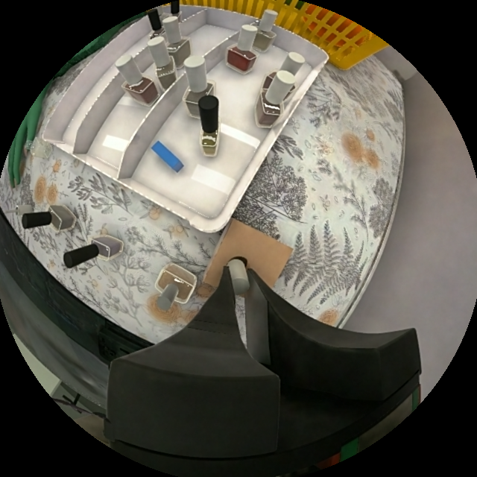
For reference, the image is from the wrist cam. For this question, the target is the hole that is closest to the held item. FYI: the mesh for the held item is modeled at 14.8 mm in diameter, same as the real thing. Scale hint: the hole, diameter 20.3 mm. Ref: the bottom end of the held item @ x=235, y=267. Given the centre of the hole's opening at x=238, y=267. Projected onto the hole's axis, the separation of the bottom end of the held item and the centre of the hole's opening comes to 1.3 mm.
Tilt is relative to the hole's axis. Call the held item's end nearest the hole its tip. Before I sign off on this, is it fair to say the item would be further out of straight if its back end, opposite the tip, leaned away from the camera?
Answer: Yes
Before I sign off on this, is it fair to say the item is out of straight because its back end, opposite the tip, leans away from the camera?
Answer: Yes
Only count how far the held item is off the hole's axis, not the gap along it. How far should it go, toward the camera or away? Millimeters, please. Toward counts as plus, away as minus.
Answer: -1.7 mm
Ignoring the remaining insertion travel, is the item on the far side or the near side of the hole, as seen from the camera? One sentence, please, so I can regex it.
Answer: It is on the near side.
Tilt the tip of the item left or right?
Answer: Left
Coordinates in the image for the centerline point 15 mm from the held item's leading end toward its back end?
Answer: x=237, y=276
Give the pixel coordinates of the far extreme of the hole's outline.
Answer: x=241, y=278
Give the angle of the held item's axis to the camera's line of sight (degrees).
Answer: 28
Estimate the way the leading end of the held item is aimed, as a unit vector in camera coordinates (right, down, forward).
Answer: [-0.09, -0.31, 0.94]
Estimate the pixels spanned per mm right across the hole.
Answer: 1.2
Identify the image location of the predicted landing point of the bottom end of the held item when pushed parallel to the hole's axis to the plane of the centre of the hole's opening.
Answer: x=235, y=266
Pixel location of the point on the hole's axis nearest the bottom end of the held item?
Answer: x=238, y=268
